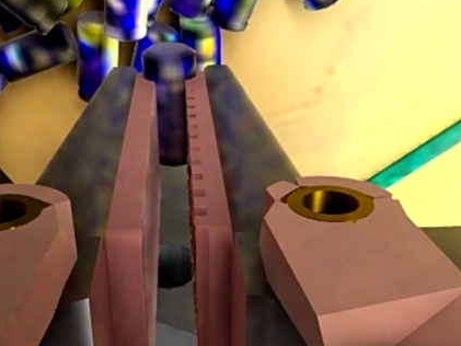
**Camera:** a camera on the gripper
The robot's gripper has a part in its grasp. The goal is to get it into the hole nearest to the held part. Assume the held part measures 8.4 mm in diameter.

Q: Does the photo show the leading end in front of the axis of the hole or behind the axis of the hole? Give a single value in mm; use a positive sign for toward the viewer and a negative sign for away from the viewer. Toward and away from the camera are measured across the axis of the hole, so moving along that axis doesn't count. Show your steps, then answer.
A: Leading end at (174, 157), hole at (168, 265)
Gap along the axis ≈ 27.3 mm
Pushed straight in, it lands at (178, 270)
Its miss has a component of 5.9 px toward the viewer
Scale that way ≈ 3.77 px/mm
Offset = 5.9 / 3.77 = 1.6 mm
Answer: 1.6
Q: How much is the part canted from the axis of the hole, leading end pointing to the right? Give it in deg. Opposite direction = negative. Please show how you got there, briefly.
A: Leading end at (174, 157)
10 mm back along its center line: (171, 100)
If it were straight, that would be at (172, 105)
The difference has a component of 0.6 px to the left
At about 6.41 px/mm, that's 0.6 / 6.41 = 0.1 mm
Its back end leans asin(0.1 / 10) = 1° that way, so its leading end points to the right
Answer: 1
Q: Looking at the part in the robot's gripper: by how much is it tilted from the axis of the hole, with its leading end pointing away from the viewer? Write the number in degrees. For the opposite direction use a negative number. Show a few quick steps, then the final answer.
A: If it were straight, the part would be seen about 53° from end-on
It's seen about 63° from end-on
Its back end leans 63 - 53 = 10° away from the viewer, so its leading end points toward the viewer
Answer: -10
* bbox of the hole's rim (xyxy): [137, 243, 199, 288]
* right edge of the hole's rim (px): (199, 263)
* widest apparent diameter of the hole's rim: 62 px
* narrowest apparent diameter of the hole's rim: 45 px
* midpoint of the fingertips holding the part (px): (172, 132)
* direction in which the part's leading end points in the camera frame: [0.01, 0.85, 0.53]
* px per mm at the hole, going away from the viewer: 3.7
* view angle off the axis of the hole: 44°
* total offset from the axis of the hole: 2.5 mm
